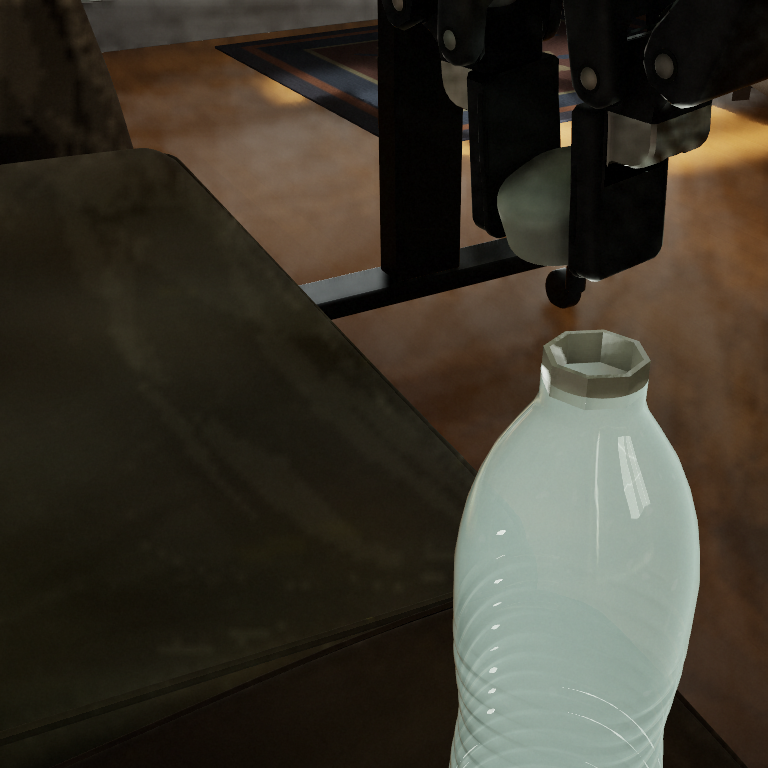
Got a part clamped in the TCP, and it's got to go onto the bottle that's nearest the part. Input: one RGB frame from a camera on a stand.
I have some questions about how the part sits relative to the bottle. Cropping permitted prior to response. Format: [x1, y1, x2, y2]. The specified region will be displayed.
[350, 50, 720, 420]
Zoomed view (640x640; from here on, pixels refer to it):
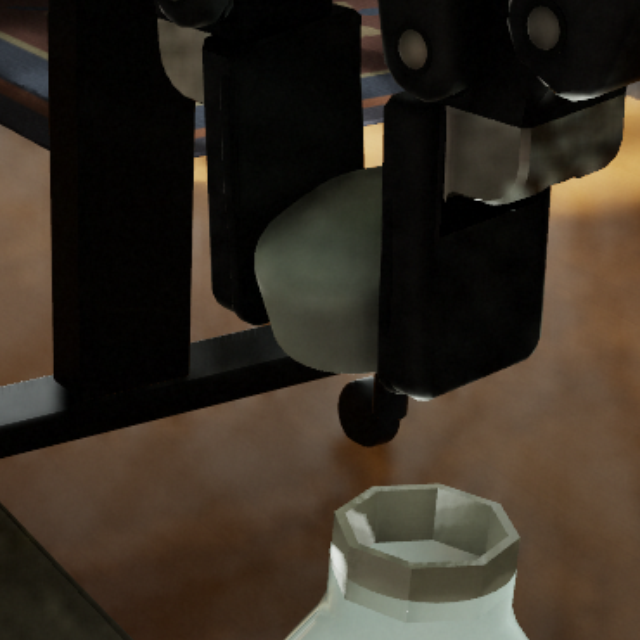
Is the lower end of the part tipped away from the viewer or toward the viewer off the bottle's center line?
away
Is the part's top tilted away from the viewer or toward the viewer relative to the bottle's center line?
toward
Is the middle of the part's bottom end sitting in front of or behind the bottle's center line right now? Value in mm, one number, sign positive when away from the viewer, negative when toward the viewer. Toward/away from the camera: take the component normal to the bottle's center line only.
+7.6
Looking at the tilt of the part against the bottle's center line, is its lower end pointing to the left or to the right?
right
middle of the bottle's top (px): (425, 523)
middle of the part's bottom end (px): (383, 301)
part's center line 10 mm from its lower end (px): (366, 239)
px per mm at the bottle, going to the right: 7.6
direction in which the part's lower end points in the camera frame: [0.32, 0.69, 0.65]
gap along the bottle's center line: 28.2 mm
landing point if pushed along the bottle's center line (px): (368, 493)
